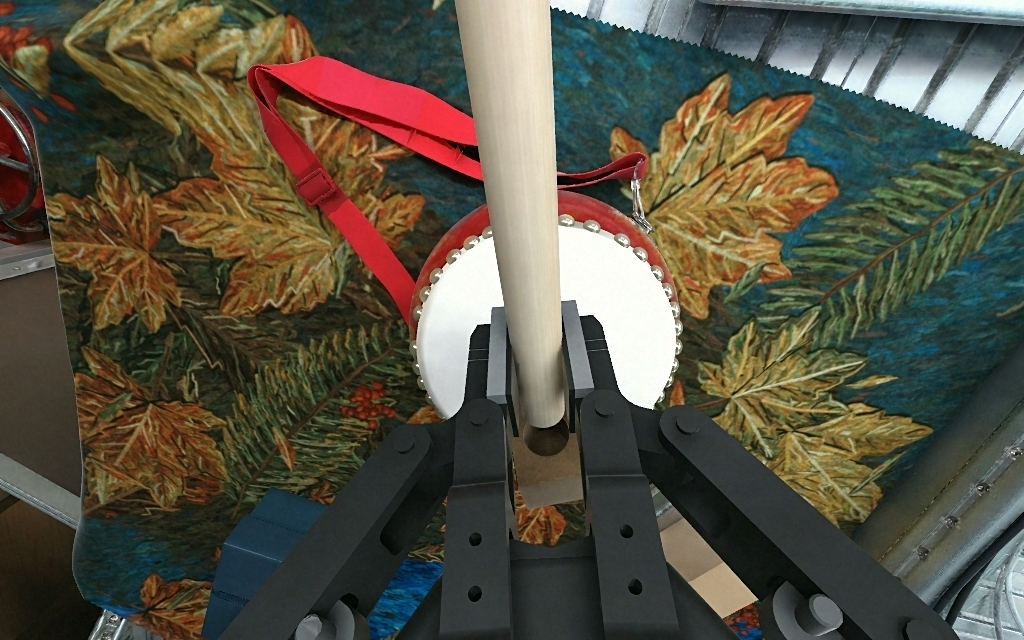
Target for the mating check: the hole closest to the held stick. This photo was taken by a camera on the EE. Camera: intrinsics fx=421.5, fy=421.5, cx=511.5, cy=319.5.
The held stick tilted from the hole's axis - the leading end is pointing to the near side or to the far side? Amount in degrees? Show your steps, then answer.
Leading end at (543, 411)
50 mm back along its center line: (532, 301)
If it were straight, that would be at (532, 337)
The difference has a component of 38.7 px to the far side
At about 3.09 px/mm, that's 38.7 / 3.09 = 12.5 mm
Its back end leans asin(12.5 / 50) = 14° that way, so its leading end points to the near side
So: Near side, 14 degrees
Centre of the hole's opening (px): (545, 433)
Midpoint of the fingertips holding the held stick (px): (536, 337)
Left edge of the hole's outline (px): (523, 436)
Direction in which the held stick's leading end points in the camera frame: [0.11, 0.75, 0.65]
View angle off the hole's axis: 19 degrees
